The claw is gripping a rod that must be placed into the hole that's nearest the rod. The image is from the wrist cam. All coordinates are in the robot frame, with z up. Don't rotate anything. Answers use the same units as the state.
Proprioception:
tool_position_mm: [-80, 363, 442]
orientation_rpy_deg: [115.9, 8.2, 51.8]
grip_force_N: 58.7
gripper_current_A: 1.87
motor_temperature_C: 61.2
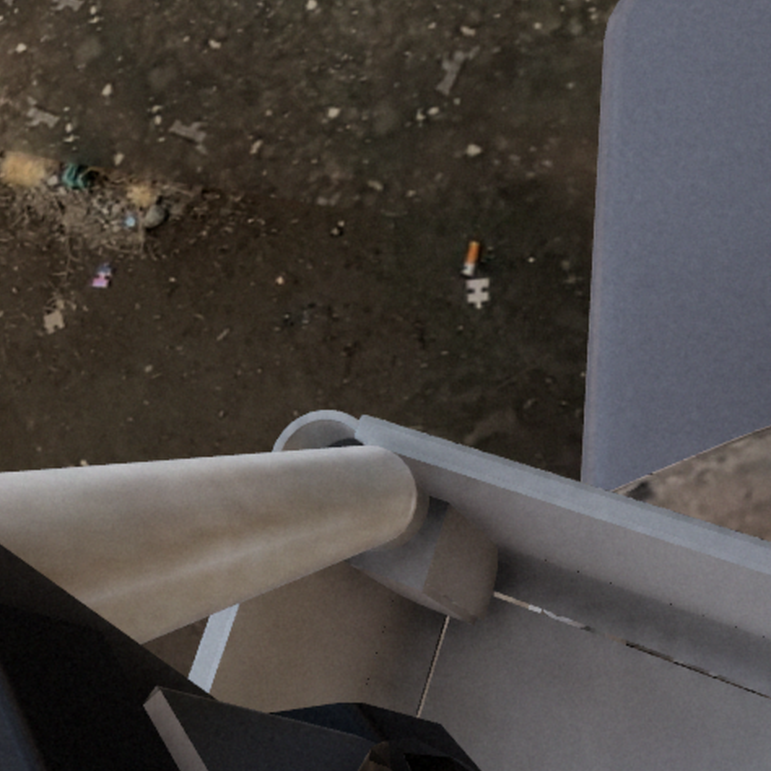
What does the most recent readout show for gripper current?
1.87 A
